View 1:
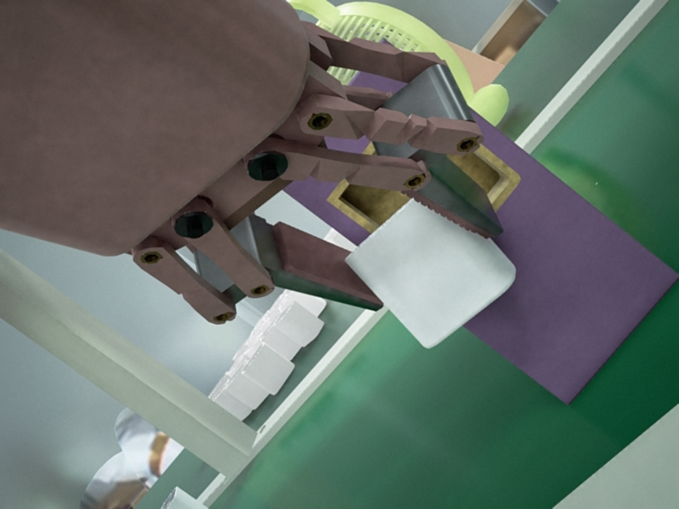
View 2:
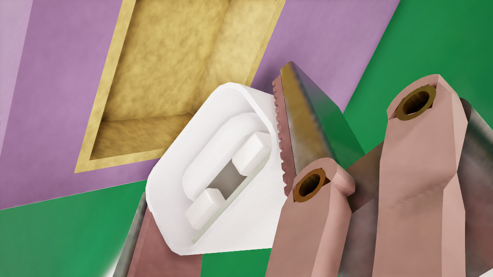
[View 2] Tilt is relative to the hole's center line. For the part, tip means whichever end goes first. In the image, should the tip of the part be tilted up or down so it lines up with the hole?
down

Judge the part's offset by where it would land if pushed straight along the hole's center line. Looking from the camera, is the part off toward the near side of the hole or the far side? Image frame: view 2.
Far side

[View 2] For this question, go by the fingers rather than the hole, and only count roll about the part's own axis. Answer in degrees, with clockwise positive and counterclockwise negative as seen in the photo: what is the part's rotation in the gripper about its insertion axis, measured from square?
-6.4°

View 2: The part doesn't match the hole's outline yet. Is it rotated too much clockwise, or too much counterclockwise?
It's rotated too much clockwise.

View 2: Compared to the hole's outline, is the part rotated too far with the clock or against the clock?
with

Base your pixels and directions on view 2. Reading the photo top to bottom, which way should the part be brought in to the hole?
Toward the top

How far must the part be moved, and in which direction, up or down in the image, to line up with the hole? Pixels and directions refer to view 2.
8.0 mm up

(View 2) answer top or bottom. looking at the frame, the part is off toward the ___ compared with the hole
bottom

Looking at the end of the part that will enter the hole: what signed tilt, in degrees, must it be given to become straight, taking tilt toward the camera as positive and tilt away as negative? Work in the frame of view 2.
3.8°

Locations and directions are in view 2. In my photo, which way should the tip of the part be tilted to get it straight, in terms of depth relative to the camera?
Toward the camera
